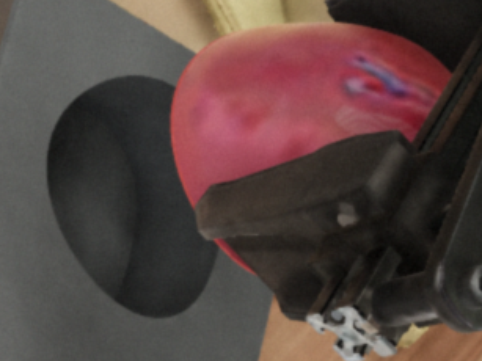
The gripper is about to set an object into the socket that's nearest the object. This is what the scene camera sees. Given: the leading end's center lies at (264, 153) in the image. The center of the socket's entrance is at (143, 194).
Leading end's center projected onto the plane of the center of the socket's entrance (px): (142, 180)
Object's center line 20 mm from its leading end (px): (349, 137)
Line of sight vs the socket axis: 41 degrees
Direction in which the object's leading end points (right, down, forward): [-0.64, 0.16, 0.75]
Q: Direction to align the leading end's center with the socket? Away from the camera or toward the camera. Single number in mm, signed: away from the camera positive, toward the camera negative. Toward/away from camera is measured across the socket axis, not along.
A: -0.6
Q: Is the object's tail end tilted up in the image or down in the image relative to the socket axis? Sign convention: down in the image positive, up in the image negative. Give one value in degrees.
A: 1
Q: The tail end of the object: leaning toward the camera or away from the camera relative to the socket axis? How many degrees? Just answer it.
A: 0 degrees
